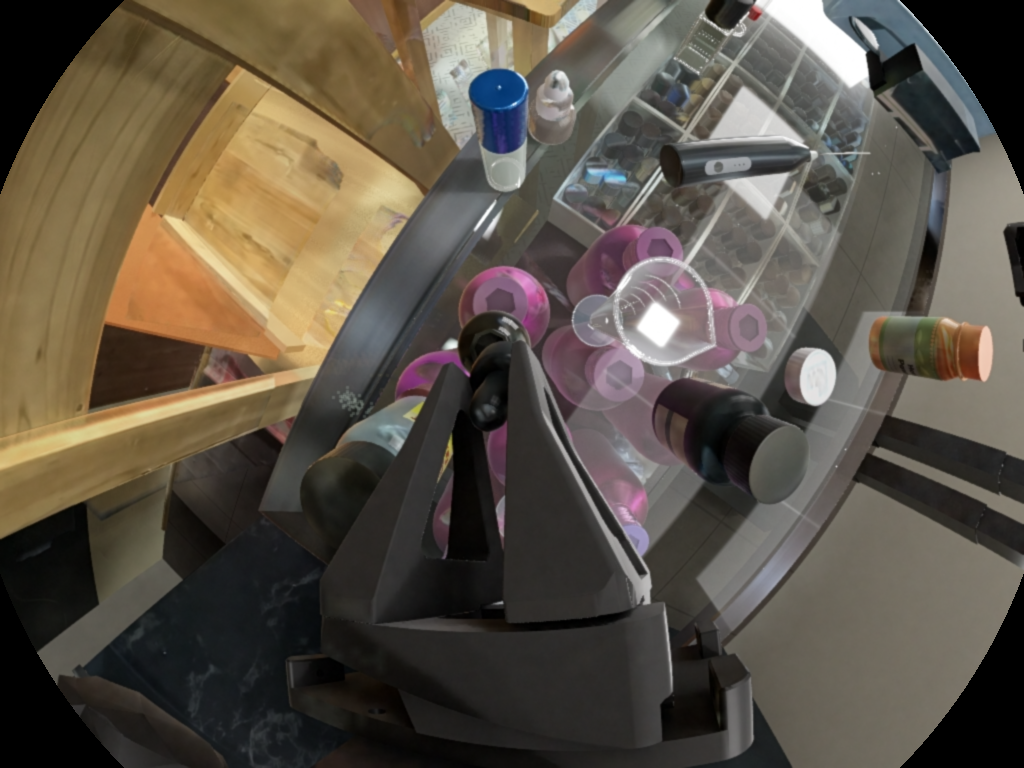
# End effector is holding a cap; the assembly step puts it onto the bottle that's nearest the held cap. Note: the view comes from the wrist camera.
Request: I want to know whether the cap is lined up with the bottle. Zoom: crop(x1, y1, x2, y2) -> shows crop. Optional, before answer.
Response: crop(430, 290, 590, 450)
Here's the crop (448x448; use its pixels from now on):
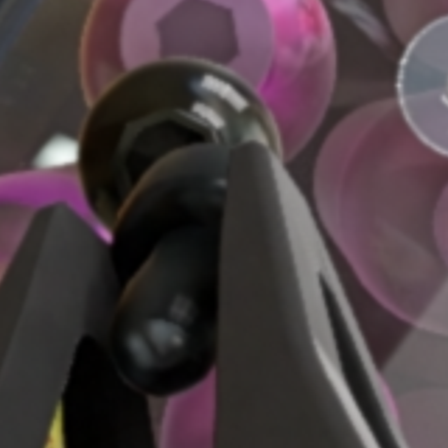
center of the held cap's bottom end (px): (217, 221)
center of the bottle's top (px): (166, 166)
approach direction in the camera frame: [0.02, -0.13, 0.99]
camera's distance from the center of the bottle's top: 15.5 cm

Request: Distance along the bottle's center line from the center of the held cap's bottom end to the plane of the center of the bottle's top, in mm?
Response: Can't tell exactly from nearly end-on: about 15 to 31 mm. A look from the side would settle it.
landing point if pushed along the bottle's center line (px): (222, 207)

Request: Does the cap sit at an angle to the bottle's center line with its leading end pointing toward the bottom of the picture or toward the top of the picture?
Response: up

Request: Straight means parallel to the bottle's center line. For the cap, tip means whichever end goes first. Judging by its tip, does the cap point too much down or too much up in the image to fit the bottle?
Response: up

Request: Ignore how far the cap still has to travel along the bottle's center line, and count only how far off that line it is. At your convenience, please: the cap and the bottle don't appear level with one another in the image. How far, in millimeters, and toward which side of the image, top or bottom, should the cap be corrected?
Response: Toward the top, 6.0 mm

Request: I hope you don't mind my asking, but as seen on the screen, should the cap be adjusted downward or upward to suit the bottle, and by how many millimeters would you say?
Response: Upward, 6.0 mm

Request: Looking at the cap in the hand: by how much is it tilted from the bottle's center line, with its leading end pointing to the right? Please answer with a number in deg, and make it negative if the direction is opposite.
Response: 9

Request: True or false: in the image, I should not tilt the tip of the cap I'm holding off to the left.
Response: False
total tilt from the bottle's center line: 21°
